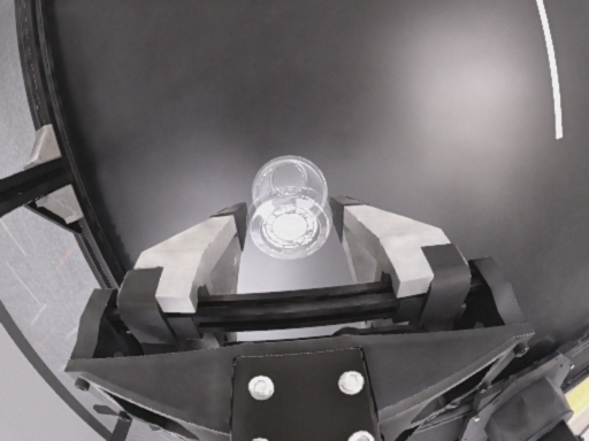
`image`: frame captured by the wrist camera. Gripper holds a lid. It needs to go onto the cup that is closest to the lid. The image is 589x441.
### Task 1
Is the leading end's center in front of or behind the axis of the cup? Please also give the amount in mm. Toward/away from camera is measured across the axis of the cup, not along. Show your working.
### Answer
Leading end at (289, 222), cup at (289, 193)
Gap along the axis ≈ 11.5 mm
Pushed straight on, it lands at (289, 214)
Its miss has a component of 20.7 px away from the viewer
Scale that way ≈ 1.65 px/mm
Offset = 20.7 / 1.65 = 12.5 mm
=> Behind, 12.5 mm
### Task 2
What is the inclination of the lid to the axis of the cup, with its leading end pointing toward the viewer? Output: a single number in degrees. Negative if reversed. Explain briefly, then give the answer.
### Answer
If it were straight, the lid would be seen about 22° from end-on
It's seen about 36° from end-on
Its back end leans 36 - 22 = 14° away from the viewer, so its leading end points toward the viewer
=> 14
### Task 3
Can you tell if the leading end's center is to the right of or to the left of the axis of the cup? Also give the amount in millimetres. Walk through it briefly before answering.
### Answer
Leading end at (289, 222), cup at (289, 193)
Gap along the axis ≈ 11.5 mm
Pushed straight on, it lands at (289, 214)
Its miss has a component of 1.8 px to the left
Scale that way ≈ 1.74 px/mm
Offset = 1.8 / 1.74 = 1.0 mm
=> Left, 1.0 mm
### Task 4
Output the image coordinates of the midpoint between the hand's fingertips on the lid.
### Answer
(287, 202)
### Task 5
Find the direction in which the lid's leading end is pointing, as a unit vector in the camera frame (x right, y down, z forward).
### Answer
[-0.06, -0.58, 0.81]
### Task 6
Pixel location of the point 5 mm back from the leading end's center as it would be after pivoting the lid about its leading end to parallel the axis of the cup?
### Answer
(289, 225)
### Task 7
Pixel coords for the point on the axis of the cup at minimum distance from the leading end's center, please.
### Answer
(290, 200)
